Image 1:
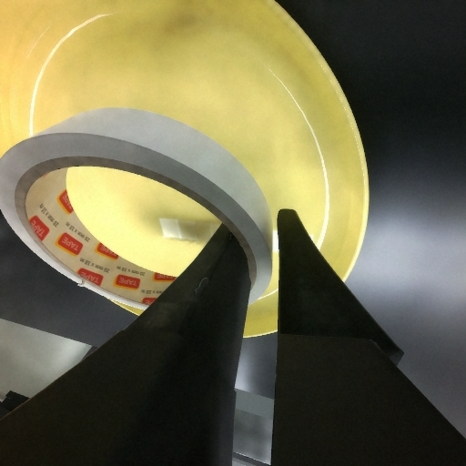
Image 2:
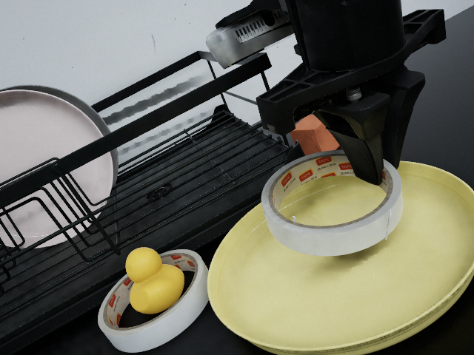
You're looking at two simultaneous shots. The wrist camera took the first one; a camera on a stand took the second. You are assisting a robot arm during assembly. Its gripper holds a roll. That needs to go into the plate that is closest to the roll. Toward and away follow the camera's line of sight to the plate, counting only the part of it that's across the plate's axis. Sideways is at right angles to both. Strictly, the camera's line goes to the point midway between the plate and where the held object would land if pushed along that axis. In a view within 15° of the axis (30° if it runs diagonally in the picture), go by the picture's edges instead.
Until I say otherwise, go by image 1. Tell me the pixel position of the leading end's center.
[163, 229]
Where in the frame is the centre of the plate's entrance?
[157, 231]
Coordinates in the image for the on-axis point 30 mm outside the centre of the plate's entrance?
[116, 273]
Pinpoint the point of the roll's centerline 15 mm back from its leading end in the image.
[149, 257]
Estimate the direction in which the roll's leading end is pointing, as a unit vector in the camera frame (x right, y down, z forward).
[0.14, -0.71, 0.69]
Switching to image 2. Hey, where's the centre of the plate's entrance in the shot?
[330, 234]
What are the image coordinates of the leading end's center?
[332, 208]
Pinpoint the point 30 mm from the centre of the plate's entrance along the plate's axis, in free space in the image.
[315, 198]
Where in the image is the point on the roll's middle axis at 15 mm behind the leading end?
[329, 191]
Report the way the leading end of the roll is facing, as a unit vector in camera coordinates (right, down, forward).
[0.25, 0.80, 0.54]
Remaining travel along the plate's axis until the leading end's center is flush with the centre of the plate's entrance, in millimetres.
10.3 mm
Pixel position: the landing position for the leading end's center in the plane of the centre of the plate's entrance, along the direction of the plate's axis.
[337, 220]
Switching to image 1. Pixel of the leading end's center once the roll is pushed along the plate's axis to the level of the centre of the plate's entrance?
[174, 217]
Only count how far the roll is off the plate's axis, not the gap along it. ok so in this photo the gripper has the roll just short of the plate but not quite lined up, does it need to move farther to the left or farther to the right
farther to the left
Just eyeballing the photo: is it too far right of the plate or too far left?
It's too far right.
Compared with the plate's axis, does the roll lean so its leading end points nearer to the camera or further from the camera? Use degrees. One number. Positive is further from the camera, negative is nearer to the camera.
-3
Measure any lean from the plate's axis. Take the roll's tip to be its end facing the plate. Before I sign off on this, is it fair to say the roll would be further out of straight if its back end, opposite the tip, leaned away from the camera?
Yes
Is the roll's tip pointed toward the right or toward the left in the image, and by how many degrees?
Toward the left, 12°
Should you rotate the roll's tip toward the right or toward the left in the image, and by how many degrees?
Toward the right, 12°
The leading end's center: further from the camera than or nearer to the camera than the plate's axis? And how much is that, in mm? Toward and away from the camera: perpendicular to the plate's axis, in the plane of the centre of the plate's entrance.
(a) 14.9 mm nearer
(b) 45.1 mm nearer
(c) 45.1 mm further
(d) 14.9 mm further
a
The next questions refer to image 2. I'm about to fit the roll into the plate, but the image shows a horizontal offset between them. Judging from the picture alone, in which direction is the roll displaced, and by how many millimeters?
Right, 8.0 mm.
